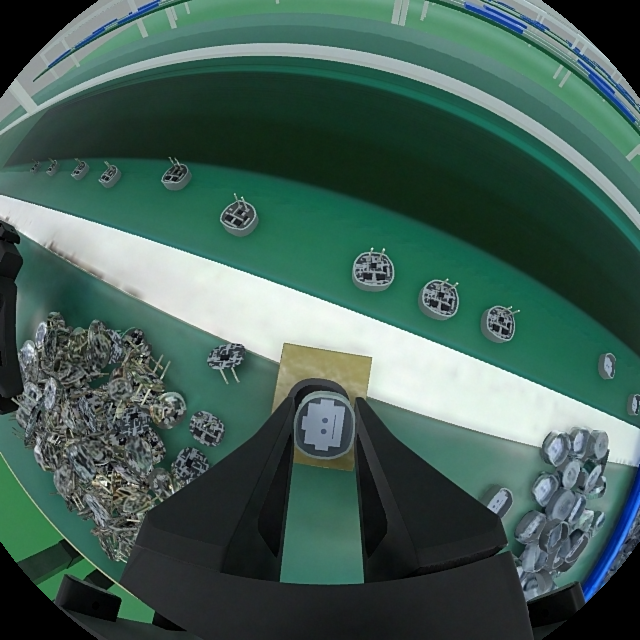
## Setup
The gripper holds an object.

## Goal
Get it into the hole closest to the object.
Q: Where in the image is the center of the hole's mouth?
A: (316, 414)
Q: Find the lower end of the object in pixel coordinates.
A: (324, 421)
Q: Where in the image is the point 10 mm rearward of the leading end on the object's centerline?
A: (324, 428)
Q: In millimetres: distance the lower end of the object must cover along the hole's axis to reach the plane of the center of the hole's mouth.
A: Hard to tell from nearly end-on: about 19 to 34 mm. A look from the side would help.
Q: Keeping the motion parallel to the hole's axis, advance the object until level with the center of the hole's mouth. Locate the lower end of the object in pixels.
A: (323, 414)
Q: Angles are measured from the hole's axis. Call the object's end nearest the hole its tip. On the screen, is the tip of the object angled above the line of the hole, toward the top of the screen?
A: Yes
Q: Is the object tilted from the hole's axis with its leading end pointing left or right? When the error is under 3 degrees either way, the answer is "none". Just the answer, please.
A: none
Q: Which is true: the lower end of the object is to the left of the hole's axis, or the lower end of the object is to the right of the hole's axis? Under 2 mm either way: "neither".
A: Right
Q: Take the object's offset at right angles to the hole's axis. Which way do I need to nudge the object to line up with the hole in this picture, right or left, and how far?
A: Left, 3.8 mm
